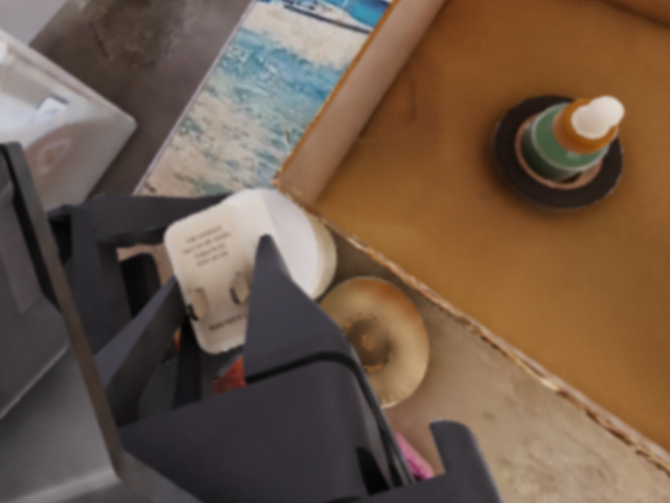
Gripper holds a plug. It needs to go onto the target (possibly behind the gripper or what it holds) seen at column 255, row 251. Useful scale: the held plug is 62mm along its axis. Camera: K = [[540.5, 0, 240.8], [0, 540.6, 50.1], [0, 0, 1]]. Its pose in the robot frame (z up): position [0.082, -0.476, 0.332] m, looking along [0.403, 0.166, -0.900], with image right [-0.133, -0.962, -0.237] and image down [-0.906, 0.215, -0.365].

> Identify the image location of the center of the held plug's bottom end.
(248, 251)

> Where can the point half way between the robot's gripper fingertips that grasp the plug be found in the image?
(232, 263)

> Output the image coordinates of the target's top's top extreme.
(255, 188)

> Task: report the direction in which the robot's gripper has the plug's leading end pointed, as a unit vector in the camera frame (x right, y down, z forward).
[0.20, 0.19, 0.96]

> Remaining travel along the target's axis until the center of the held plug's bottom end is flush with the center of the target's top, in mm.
Hard to tell when looking along the axis: probably 9 to 33 mm. A side view would settle it.

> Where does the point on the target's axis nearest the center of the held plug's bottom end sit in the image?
(247, 250)

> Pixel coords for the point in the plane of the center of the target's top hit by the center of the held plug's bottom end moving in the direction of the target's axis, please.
(256, 252)

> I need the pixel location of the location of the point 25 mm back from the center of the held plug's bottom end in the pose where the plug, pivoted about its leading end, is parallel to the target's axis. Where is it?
(231, 248)

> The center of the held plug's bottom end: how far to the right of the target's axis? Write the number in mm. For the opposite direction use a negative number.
0.2

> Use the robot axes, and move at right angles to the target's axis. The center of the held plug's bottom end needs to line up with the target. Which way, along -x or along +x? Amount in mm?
0.2 mm +x

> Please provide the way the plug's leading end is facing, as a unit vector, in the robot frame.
[0.18, 0.01, -0.98]

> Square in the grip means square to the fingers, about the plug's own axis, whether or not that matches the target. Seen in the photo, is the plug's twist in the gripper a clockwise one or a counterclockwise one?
It's a counterclockwise twist.

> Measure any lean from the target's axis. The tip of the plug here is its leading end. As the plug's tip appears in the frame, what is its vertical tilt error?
Tip tilted up

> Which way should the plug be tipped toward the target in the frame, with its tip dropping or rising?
dropping

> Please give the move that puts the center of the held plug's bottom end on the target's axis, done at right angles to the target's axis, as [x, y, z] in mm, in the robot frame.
[0.2, 0.2, 0.0]

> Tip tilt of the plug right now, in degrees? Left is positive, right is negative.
+2°

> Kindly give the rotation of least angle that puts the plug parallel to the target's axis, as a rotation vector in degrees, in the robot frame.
[-1, 11, 0]
